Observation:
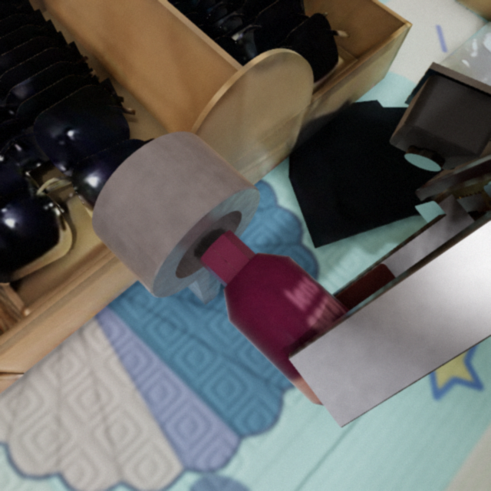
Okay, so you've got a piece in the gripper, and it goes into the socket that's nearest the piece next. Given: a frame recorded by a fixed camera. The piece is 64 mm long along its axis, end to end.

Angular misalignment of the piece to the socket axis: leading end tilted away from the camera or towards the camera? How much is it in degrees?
Towards, 8 degrees
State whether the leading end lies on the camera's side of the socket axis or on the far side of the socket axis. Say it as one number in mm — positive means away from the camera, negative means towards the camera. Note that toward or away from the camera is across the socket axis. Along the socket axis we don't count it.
-3.4
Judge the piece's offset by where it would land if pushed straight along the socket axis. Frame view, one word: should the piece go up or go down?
down
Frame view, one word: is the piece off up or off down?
up
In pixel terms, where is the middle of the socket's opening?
(210, 245)
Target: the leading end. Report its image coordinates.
(214, 246)
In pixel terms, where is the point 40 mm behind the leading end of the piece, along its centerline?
(297, 324)
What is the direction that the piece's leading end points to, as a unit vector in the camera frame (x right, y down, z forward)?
[-0.73, -0.68, 0.08]
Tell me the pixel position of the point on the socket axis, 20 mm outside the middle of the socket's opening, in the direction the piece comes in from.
(248, 282)
